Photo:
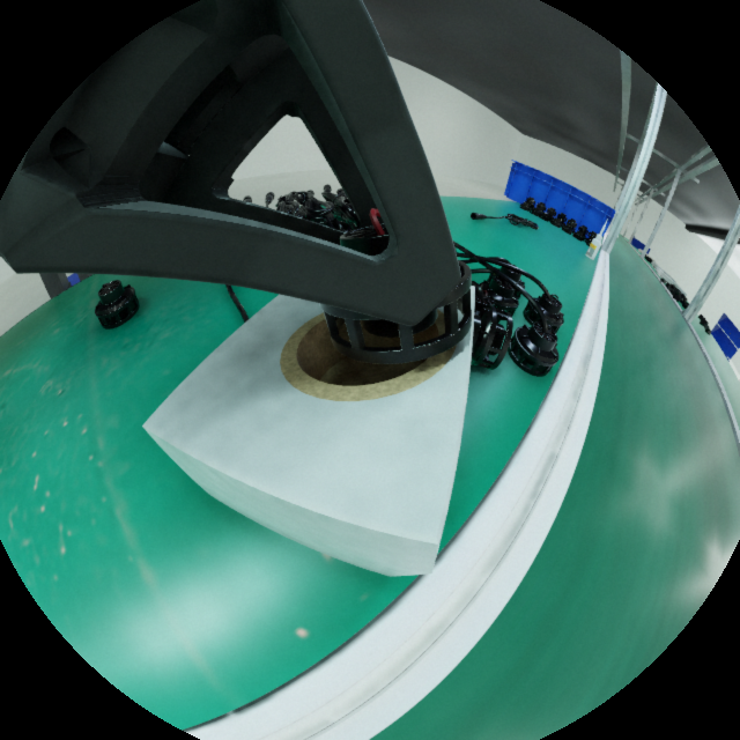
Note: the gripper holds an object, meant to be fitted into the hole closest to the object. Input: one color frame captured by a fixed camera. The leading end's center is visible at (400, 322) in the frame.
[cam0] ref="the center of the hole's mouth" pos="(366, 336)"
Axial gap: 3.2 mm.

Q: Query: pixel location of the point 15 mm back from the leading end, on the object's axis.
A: (391, 270)
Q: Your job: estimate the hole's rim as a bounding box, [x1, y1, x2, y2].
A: [296, 304, 439, 385]
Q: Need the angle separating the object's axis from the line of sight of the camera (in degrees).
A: 63
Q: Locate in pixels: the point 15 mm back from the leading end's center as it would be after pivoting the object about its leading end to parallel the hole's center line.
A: (394, 270)
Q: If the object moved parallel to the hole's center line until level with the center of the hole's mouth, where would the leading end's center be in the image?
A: (401, 332)
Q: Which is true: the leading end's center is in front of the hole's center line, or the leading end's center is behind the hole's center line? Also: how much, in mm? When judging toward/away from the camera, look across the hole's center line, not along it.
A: 0.6 mm in front
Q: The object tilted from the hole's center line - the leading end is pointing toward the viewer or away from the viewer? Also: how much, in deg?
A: 3° toward
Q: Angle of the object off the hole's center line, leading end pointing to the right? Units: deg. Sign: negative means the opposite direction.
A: +2
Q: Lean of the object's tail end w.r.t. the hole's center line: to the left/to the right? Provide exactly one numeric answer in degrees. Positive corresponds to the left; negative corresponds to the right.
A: +2
